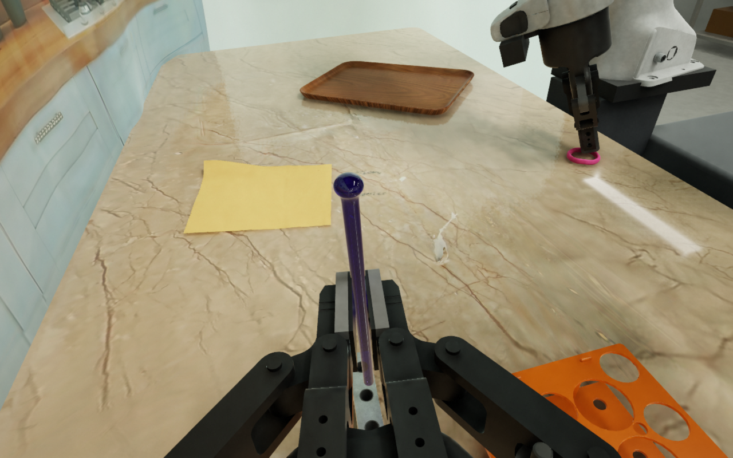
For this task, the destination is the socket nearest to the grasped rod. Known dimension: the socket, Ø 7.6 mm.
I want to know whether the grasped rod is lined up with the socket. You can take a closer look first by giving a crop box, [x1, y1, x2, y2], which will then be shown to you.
[320, 320, 420, 420]
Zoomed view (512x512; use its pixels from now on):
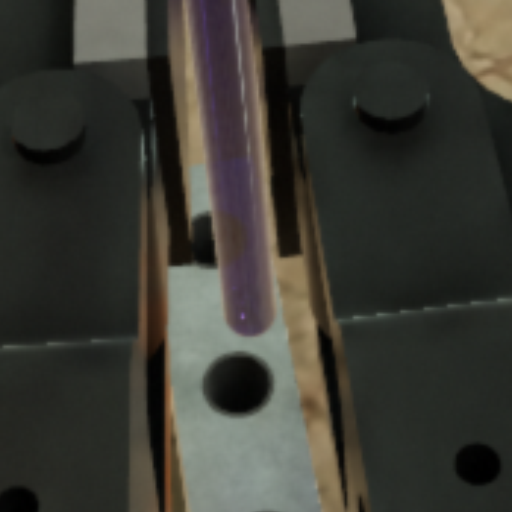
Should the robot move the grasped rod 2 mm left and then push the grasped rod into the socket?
Not yet. Swing the grasped rod's upper end 10° farther from the camera, pivoting on its lower end. Then make that move, and push it straight in.
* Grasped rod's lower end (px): (250, 319)
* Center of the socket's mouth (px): (238, 384)
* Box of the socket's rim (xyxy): [207, 355, 269, 413]
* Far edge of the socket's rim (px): (235, 356)
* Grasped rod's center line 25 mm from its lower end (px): (241, 225)
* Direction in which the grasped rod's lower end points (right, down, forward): [0.05, 0.68, 0.73]
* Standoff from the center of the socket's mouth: 13 mm
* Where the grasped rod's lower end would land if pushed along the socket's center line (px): (256, 380)
